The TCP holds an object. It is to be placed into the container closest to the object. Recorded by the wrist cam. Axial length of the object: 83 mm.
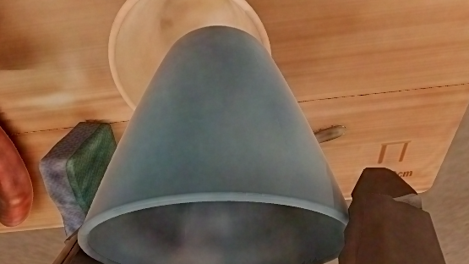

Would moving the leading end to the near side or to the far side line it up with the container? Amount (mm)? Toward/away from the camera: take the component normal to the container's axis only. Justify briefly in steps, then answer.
Leading end at [218, 70], container at [191, 70]
Gap along the axis ≈ 25.6 mm
Pushed straight in, it lands at [218, 51]
Its miss has a component of 22.0 px to the near side
Scale that way ≈ 1.8 px/mm
Offset = 22.0 / 1.8 = 12.2 mm
So: Far side, 12.2 mm

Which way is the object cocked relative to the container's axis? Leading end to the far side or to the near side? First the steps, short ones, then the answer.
Leading end at [218, 70]
50 mm back along its center line: [219, 163]
If it were straight, that would be at [219, 132]
The difference has a component of 35.3 px to the far side
At about 2.28 px/mm, that's 35.3 / 2.28 = 15.5 mm
Its back end leans asin(15.5 / 50) = 18° that way, so its leading end points to the near side
So: Near side

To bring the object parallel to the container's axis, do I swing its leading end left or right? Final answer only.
Right
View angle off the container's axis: 23 degrees
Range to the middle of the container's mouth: 17.0 cm
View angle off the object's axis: 41 degrees
